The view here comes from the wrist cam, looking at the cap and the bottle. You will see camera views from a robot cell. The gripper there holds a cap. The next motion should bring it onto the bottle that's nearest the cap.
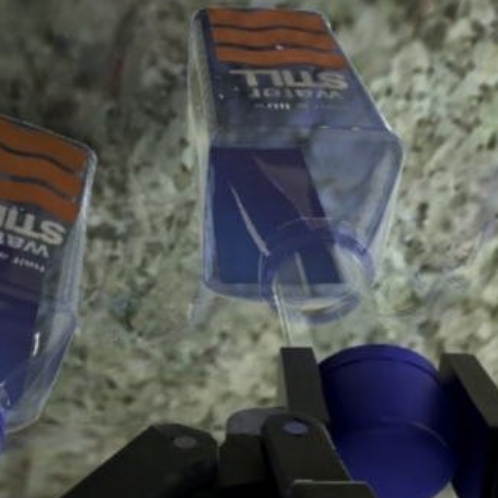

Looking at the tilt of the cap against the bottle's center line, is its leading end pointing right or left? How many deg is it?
7° right
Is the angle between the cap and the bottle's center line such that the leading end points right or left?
right
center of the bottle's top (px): (332, 327)
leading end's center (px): (371, 394)
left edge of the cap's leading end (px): (304, 407)
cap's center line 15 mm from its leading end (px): (379, 446)
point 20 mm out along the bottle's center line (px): (348, 382)
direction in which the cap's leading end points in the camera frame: [0.05, -0.63, 0.77]
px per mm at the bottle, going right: 3.9
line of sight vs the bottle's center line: 42°
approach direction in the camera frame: [-0.08, -0.60, 0.80]
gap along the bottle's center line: 25.1 mm
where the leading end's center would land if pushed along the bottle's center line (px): (348, 324)
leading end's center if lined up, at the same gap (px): (353, 397)
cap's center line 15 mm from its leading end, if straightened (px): (388, 444)
